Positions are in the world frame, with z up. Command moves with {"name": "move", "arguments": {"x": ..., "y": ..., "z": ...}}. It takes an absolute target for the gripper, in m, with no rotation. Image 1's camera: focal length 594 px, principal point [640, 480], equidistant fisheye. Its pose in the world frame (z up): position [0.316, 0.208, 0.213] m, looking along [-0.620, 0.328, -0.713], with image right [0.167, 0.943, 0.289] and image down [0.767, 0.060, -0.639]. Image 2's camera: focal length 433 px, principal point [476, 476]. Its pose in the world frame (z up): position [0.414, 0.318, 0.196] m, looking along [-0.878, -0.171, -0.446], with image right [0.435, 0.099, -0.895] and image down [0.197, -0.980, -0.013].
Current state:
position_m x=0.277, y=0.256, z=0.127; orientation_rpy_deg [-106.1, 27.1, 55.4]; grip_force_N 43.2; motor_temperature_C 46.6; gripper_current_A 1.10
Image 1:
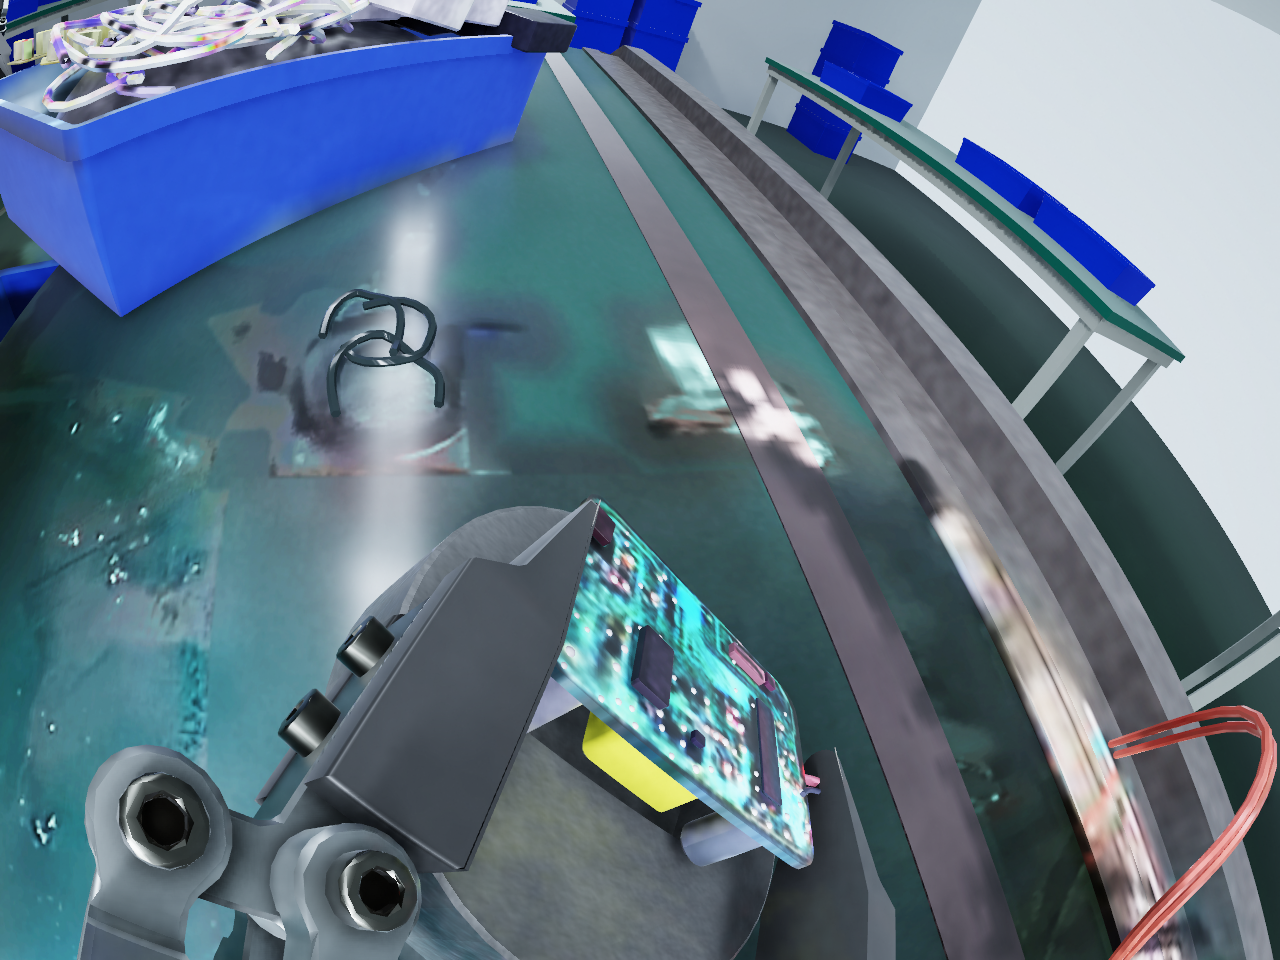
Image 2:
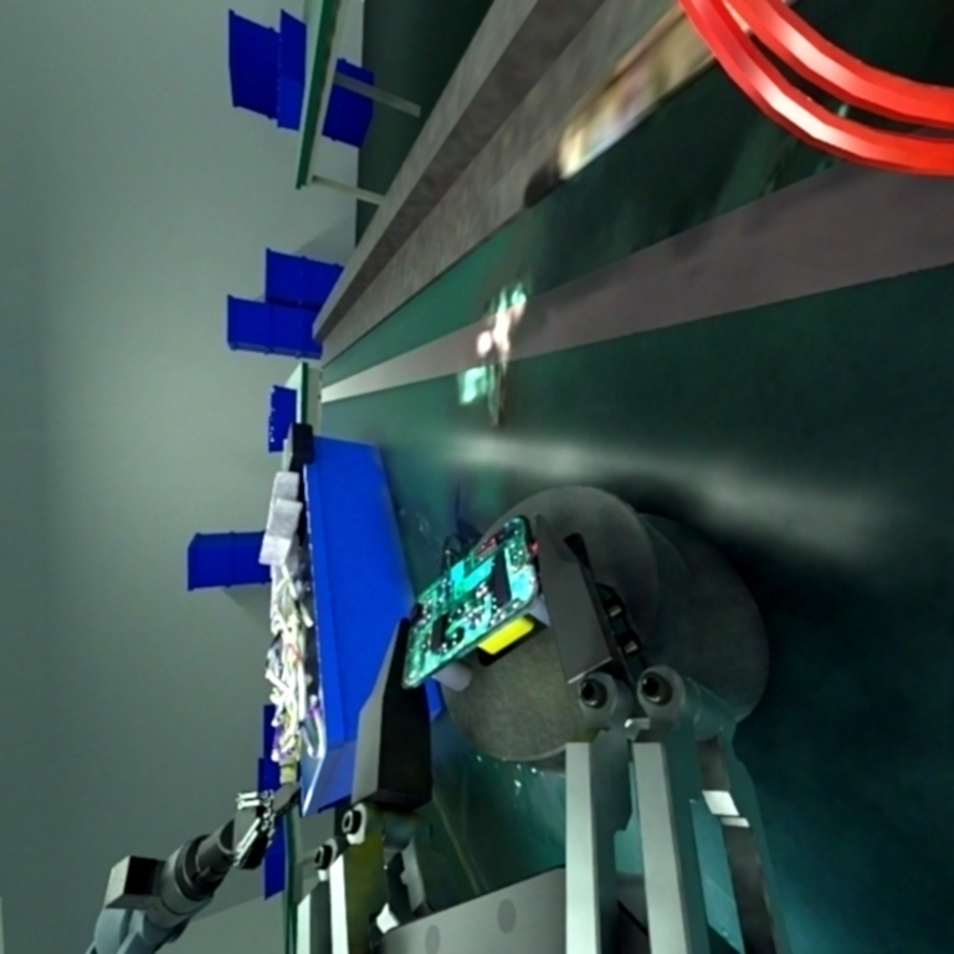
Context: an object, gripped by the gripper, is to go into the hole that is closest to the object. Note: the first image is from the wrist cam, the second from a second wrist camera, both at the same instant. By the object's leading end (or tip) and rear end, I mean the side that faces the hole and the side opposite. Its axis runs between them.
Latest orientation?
[-106.1, 27.1, 55.4]
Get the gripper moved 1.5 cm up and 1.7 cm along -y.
{"name": "move", "arguments": {"x": 0.277, "y": 0.239, "z": 0.142}}
